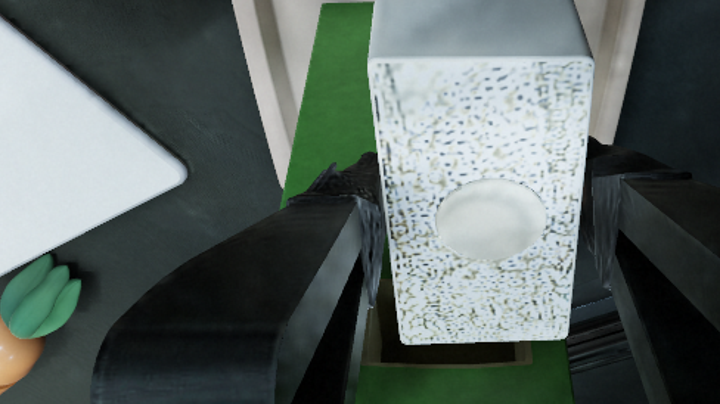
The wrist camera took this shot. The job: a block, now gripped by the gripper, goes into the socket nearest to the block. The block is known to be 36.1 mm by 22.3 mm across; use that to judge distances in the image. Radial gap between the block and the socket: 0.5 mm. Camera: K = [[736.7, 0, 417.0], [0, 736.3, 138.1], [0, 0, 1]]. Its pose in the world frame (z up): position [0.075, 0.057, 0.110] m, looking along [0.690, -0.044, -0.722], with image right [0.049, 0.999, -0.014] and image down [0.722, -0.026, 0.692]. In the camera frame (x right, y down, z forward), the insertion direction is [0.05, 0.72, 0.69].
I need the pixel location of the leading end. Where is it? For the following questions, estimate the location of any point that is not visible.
x=480, y=303
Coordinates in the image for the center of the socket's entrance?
x=445, y=320
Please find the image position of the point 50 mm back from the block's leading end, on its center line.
x=477, y=128
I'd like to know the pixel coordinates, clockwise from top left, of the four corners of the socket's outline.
x=372, y=281, x=518, y=280, x=526, y=364, x=366, y=365
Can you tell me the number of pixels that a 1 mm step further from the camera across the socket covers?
3.6
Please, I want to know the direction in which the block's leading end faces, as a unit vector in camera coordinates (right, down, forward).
[0.06, 0.79, 0.62]
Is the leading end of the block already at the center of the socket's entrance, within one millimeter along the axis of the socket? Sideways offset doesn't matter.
no
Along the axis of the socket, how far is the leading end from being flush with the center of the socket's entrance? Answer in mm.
13.2 mm
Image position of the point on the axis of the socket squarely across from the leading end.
x=444, y=289
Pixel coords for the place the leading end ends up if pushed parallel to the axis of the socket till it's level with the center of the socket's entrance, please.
x=480, y=334
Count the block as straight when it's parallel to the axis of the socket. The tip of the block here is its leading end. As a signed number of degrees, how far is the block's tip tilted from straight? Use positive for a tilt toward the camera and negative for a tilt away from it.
+6°
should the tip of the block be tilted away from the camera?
yes
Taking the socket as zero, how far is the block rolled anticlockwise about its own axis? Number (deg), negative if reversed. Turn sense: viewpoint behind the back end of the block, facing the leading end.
1
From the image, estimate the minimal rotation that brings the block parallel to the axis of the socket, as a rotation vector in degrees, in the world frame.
[0, 6, -1]
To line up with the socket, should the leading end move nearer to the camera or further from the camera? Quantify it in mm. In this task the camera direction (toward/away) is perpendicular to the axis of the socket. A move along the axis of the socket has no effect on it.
further, 3.8 mm
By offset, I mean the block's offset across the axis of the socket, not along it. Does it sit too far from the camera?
No.
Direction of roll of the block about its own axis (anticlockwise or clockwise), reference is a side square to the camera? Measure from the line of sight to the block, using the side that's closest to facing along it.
anticlockwise
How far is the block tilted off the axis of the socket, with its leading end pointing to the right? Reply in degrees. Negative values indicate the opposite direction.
1
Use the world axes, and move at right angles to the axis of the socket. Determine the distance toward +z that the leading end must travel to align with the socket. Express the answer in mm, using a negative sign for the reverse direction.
-4.0
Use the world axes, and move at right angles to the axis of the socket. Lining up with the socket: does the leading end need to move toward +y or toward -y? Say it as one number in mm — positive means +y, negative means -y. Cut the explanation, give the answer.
-8.2
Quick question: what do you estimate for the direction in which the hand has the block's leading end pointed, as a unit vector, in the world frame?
[1.00, 0.02, 0.10]
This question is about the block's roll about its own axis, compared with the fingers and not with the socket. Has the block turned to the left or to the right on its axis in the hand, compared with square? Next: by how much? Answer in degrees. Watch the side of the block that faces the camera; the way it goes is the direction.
left, 1°
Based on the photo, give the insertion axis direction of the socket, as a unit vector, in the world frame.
[1.00, 0.00, 0.00]
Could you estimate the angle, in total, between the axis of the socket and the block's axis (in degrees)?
6°
